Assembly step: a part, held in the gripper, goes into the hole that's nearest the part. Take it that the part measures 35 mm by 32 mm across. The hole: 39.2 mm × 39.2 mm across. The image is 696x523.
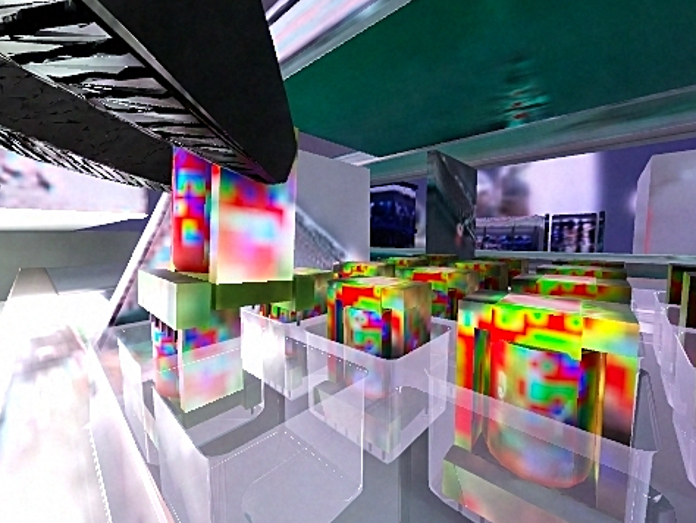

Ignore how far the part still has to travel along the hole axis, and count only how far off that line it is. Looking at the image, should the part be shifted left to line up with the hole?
No

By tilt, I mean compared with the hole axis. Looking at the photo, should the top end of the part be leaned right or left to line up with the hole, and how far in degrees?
Left, 4°

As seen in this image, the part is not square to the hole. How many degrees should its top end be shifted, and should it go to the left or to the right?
4 degrees, to the left

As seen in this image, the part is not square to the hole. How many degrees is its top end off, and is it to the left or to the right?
4 degrees, to the right

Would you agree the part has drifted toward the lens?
No

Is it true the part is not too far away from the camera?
No

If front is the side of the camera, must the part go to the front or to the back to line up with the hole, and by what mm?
To the front, 11.2 mm.
